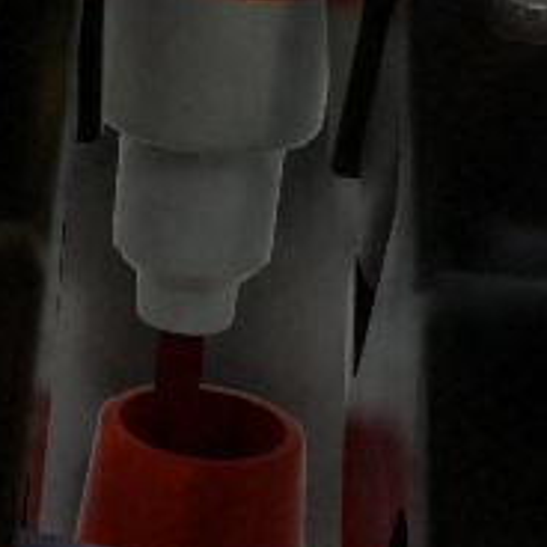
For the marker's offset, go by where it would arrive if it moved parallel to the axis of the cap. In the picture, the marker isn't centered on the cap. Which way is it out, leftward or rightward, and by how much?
Leftward, 2.1 mm

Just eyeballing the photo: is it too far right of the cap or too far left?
It's too far left.

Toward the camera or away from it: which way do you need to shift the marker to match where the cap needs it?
Away

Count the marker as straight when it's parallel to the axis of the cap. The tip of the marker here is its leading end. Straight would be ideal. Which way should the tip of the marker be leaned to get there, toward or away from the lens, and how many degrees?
Toward the lens, 2°
